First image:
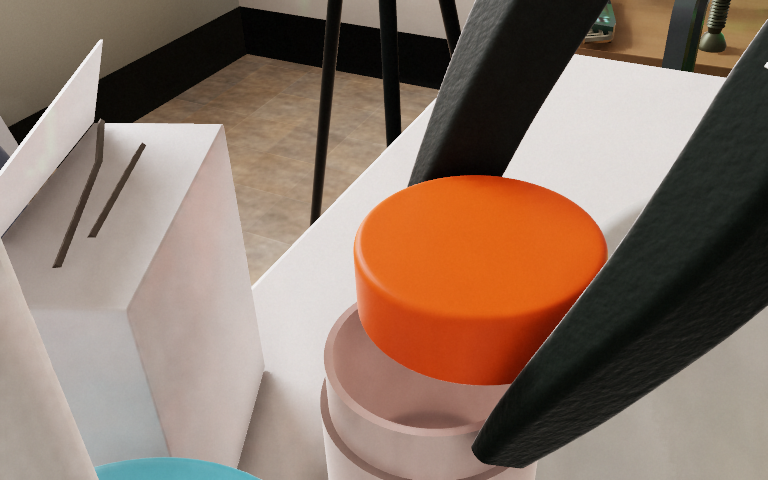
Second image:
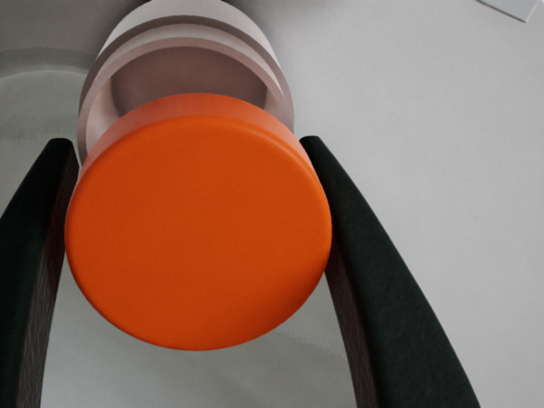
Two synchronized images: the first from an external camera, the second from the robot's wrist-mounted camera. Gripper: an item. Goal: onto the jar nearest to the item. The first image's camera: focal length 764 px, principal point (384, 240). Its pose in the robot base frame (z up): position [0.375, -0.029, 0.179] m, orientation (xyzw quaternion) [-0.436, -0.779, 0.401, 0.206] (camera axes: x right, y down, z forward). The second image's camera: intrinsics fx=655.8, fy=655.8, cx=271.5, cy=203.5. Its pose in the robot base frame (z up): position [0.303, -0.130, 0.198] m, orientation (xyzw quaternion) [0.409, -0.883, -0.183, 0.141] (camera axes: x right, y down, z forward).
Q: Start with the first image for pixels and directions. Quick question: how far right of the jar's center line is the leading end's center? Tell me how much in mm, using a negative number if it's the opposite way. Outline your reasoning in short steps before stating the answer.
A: Leading end at (476, 298), jar at (432, 349)
Gap along the axis ≈ 10.1 mm
Pushed straight on, it lands at (474, 331)
Its miss has a component of 41.9 px right
Scale that way ≈ 4.26 px/mm
Offset = 41.9 / 4.26 = 9.8 mm
Answer: +9.8

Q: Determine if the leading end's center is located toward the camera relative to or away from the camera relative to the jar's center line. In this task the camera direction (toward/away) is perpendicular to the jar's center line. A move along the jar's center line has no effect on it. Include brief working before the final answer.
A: The first image: leading end at (476, 298), jar at (432, 349)
The second image: leading end at (200, 209), jar at (187, 145)
Let g be the gap along the axis, d the offset away from the first image's camera, and s the offset to the right in the first image
s ≈ 9.8 mm
In the first image it looks 11.8 mm out along the axis: 0.71 g + 0.7 d - 0.03 s = 11.8
In the second image it looks 3.4 mm across the axis (right is positive): 0.95 d - 0.32 s = 3.4
Solving: g = 10.3 mm, d = 6.9 mm
Answer: away
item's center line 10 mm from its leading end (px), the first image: (477, 264)
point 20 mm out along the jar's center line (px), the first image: (432, 283)
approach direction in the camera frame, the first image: [0.03, 0.80, 0.59]
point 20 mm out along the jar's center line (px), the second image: (186, 180)
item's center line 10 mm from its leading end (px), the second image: (200, 229)
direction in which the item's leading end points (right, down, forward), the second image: [-0.12, -0.43, 0.89]
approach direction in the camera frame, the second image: [-0.10, -0.44, 0.89]
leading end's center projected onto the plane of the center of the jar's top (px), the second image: (199, 190)

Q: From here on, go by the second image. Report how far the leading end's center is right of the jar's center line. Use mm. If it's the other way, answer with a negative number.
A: +3.1
